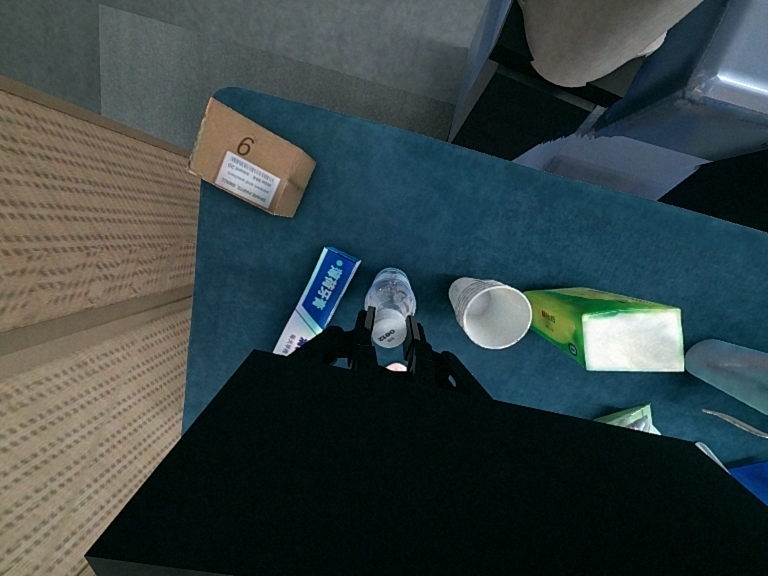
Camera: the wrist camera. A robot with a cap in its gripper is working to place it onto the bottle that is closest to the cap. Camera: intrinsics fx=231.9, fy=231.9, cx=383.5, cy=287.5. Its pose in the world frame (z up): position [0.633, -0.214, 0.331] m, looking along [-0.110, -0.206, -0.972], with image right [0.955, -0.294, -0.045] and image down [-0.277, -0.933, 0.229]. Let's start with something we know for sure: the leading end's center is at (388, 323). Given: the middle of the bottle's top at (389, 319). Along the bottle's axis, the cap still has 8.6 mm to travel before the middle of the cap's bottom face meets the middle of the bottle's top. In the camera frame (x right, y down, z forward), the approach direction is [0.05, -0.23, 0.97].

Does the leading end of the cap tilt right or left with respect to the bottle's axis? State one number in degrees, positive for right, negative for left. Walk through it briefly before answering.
Leading end at (388, 323)
10 mm back along its center line: (388, 329)
If it were straight, that would be at (388, 327)
The difference has a component of 0.4 px right
At about 1.16 px/mm, that's 0.4 / 1.16 = 0.3 mm
Its tail end leans asin(0.3 / 10) = 2° that way, so its leading end points left
So: -2
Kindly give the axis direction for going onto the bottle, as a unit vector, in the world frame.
[0.00, 0.00, -1.00]
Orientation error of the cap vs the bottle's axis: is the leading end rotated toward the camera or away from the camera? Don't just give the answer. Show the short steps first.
Leading end at (388, 323)
10 mm back along its center line: (388, 329)
If it were straight, that would be at (388, 327)
The difference has a component of 2.1 px away from the camera
At about 1.08 px/mm, that's 2.1 / 1.08 = 1.9 mm
Its tail end leans asin(1.9 / 10) = 11° that way, so its leading end points toward the camera
So: toward
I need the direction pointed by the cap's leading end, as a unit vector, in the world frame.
[0.03, 0.19, -0.98]
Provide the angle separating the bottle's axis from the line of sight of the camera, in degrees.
21 degrees
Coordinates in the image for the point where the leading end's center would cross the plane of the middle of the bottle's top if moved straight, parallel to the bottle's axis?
(388, 319)
